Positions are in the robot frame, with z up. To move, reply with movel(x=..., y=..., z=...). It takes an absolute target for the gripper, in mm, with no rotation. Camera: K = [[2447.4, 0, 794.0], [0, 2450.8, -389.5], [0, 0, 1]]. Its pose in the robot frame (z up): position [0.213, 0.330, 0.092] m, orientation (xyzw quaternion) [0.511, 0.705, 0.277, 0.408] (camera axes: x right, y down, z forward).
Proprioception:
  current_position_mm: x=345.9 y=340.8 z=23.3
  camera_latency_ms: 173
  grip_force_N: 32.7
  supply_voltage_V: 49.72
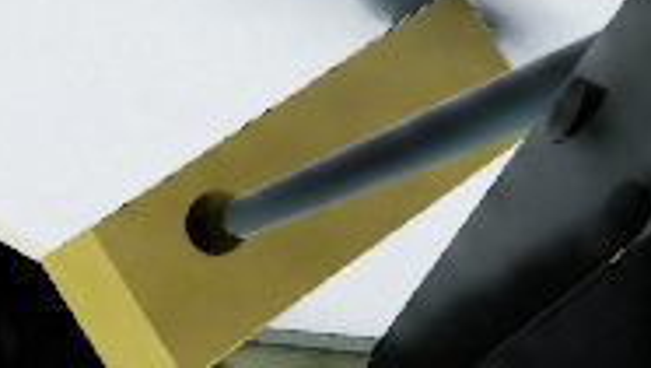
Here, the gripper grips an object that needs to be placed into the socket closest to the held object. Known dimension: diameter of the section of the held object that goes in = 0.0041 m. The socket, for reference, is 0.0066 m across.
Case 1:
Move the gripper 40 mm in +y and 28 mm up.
movel(x=345.9, y=380.8, z=51.3)

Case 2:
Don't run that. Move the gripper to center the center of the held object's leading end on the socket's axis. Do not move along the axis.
movel(x=346.2, y=341.6, z=21.2)

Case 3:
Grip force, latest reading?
32.7 N
